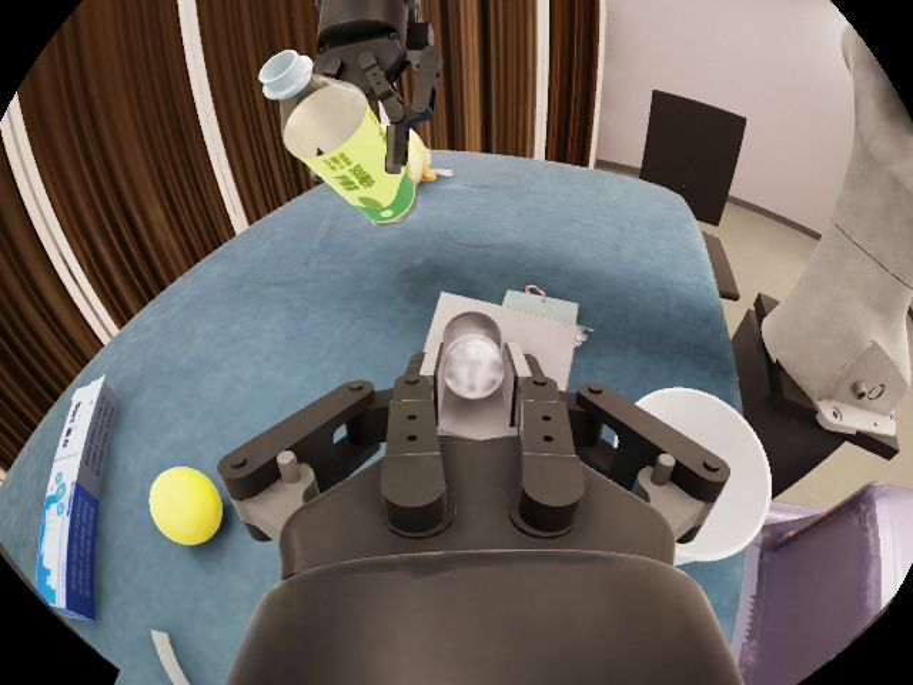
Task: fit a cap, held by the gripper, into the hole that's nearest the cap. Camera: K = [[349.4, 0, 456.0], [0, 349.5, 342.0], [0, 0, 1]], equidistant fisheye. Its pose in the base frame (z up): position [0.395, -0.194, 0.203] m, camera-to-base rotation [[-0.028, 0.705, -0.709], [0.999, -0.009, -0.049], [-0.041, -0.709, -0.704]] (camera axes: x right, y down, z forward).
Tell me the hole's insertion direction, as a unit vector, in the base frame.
[-0.50, 0.00, -0.86]

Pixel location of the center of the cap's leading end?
(473, 363)

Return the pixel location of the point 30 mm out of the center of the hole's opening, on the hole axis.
(471, 320)

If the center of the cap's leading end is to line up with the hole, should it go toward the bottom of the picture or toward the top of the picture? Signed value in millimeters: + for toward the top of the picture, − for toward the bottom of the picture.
14

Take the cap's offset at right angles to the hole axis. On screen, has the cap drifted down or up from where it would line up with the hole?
Down

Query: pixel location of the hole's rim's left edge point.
(442, 339)

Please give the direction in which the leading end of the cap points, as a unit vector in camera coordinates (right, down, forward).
[0.03, -0.25, 0.97]

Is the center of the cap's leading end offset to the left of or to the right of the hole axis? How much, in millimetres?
right, 1 mm

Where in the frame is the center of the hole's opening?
(471, 339)

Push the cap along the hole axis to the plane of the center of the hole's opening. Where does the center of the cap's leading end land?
(473, 367)

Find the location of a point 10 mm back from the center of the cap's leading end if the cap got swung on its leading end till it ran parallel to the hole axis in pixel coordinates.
(473, 358)

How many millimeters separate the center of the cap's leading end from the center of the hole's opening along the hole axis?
Can't tell exactly from this far: probably 0 to 13 mm. A closer look would settle it.

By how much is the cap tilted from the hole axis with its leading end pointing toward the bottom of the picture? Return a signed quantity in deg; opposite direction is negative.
-29

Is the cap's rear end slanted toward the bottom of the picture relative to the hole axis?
yes

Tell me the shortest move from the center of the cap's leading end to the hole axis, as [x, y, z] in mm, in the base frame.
[-12.4, -0.7, 7.2]

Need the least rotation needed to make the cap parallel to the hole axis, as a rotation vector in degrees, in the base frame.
[1, -29, 0]
